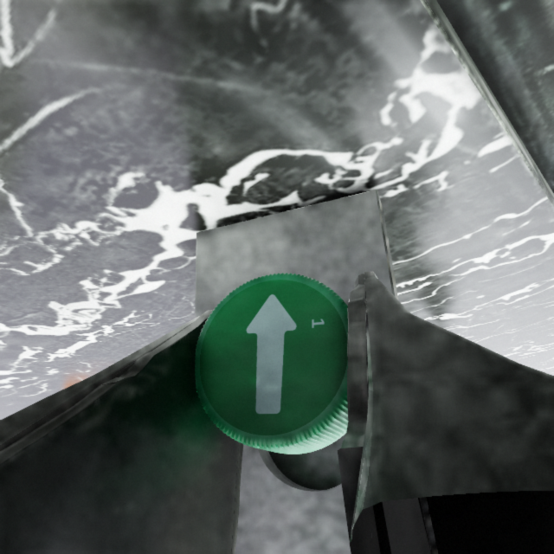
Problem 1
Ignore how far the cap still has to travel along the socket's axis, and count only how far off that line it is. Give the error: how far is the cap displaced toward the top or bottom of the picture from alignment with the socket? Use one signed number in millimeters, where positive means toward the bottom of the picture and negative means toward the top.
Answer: -9.2 mm

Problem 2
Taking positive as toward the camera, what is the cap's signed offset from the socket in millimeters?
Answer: +5.3 mm

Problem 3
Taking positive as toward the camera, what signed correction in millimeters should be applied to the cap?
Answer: -5.3 mm

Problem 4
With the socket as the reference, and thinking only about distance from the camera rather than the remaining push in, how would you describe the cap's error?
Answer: Closer to the camera than the target
